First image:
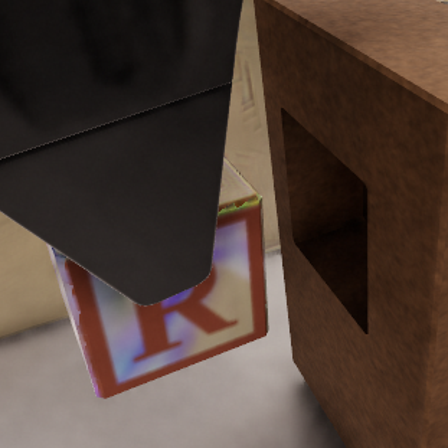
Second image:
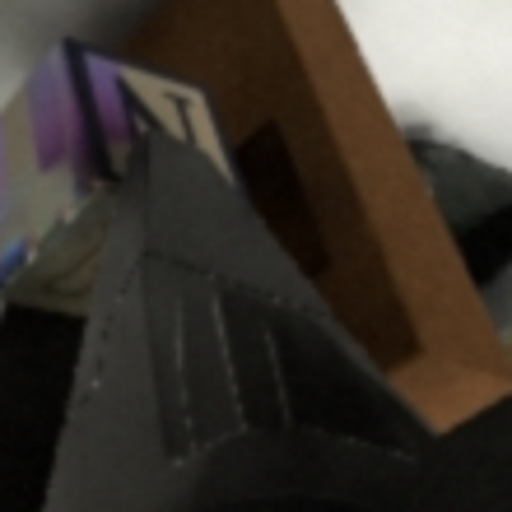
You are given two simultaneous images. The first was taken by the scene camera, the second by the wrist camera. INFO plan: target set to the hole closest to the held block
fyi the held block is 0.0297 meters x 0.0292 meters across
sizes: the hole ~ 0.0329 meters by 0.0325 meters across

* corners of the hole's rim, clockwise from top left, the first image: (280, 105), (367, 185), (368, 337), (293, 241)
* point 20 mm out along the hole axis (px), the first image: (221, 252)
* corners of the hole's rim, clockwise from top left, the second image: (157, 216), (274, 113), (331, 267), (192, 368)
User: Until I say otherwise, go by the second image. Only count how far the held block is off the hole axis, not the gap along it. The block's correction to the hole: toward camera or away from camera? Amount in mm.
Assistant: Away from camera, 3.8 mm.
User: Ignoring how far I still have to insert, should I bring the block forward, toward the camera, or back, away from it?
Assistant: I should bring it back.
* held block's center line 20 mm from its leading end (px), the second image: (80, 179)
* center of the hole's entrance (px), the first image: (323, 218)
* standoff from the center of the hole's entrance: 16.2 mm
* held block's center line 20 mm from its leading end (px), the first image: (121, 260)
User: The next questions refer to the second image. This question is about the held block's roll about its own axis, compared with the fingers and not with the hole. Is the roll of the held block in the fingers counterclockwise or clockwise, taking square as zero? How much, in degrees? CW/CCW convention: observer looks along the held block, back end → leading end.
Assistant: 0 degrees
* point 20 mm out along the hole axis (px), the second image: (146, 204)
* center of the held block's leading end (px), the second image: (180, 206)
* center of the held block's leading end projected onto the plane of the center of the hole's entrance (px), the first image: (313, 201)
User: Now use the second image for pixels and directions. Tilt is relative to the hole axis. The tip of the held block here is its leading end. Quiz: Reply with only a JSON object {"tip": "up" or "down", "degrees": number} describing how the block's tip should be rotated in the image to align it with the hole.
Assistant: {"tip": "down", "degrees": 5}
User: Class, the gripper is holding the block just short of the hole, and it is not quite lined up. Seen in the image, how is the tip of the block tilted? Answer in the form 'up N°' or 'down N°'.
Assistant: up 5°
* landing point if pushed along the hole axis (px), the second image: (251, 234)
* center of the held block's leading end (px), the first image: (232, 226)
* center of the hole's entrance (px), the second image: (234, 238)
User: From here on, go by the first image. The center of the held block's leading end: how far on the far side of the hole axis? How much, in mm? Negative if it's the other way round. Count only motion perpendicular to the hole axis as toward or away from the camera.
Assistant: 2.1
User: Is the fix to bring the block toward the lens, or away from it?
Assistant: Toward the lens, 2.1 mm.
